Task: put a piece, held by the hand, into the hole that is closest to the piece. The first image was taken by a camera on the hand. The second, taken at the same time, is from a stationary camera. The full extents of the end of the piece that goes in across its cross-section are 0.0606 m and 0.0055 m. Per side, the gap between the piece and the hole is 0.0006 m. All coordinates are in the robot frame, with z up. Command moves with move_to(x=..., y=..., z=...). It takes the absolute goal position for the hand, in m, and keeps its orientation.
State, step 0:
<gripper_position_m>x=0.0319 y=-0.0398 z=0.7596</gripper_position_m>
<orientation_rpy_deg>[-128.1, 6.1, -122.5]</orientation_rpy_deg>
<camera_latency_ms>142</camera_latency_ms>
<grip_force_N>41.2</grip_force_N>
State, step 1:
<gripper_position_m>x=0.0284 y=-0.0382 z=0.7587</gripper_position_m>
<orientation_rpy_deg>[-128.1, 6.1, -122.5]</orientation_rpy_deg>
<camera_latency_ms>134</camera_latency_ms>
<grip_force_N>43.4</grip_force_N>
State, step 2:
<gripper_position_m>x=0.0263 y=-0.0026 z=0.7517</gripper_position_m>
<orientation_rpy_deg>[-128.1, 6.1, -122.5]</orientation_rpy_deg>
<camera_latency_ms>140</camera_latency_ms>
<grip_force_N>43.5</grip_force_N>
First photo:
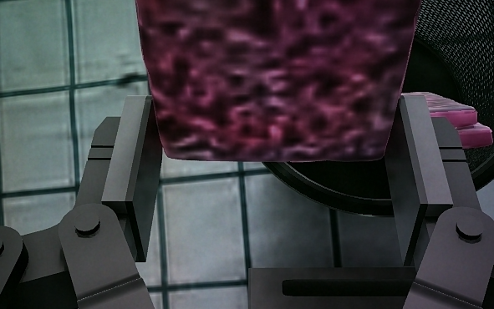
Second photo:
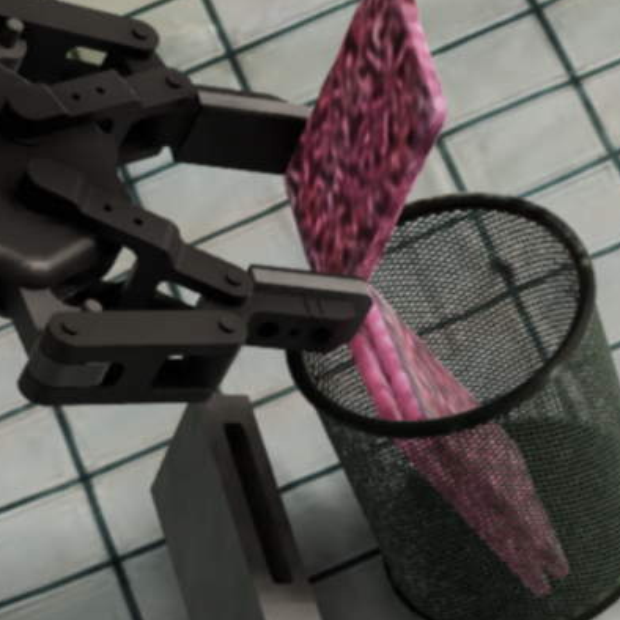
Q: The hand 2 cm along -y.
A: move_to(x=0.0263, y=-0.0226, z=0.7517)

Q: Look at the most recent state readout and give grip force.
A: 43.5 N
